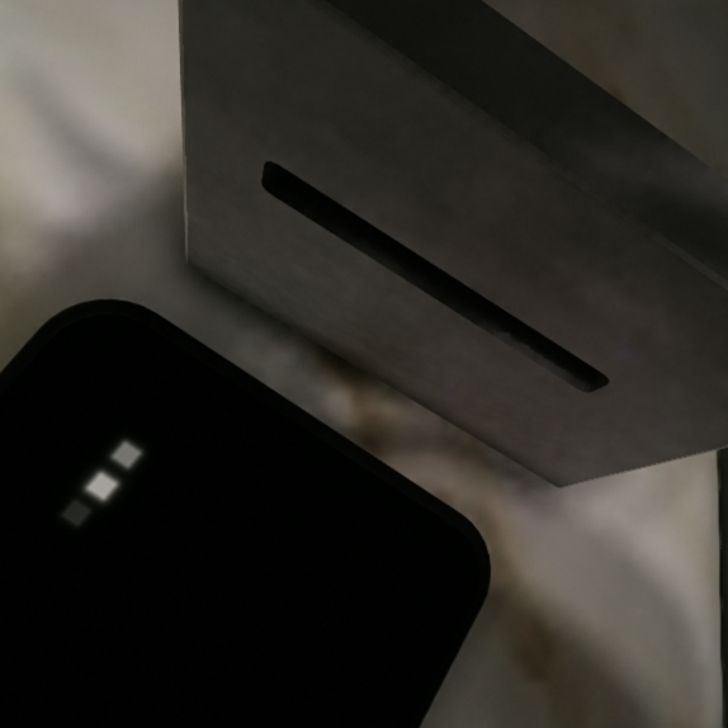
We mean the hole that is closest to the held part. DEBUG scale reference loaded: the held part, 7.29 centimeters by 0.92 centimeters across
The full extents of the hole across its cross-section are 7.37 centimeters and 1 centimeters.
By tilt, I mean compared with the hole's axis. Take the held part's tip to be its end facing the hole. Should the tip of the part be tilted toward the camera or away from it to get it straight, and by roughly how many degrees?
Away from the camera, 6.7°
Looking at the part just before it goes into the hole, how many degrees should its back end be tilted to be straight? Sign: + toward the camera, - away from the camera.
+6.7°
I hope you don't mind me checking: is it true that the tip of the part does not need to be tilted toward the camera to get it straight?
Yes
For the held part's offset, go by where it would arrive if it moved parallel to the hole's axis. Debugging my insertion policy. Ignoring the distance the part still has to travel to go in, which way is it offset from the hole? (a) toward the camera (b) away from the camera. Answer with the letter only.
a
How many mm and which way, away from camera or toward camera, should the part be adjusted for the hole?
7.6 mm away from the camera.
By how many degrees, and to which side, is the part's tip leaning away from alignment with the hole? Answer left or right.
3.2 degrees, right
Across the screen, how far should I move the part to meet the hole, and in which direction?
6.6 mm to the right
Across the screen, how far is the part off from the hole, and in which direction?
6.6 mm to the left
